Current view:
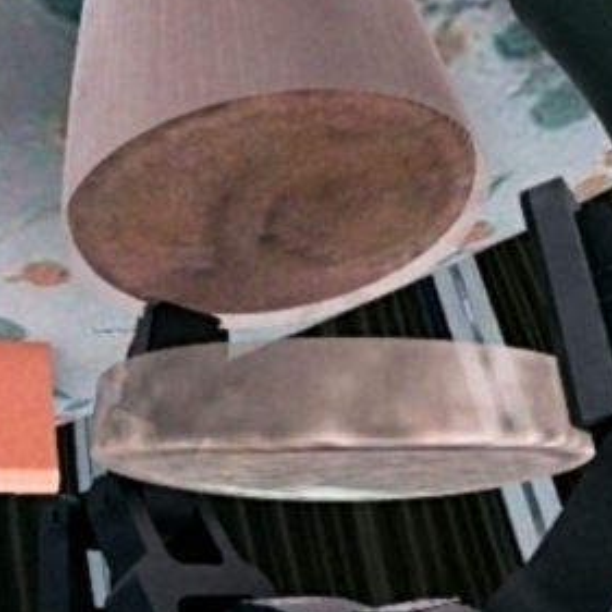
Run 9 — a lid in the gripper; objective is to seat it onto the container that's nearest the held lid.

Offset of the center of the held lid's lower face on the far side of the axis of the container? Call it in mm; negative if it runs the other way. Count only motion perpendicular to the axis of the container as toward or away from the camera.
8

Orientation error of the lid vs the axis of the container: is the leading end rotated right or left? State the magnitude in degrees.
right, 12°

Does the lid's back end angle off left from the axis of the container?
yes
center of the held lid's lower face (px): (342, 414)
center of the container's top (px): (279, 229)
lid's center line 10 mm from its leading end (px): (343, 471)
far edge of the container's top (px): (298, 308)
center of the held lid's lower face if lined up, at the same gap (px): (317, 408)
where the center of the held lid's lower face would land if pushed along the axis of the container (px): (303, 246)
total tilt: 12°
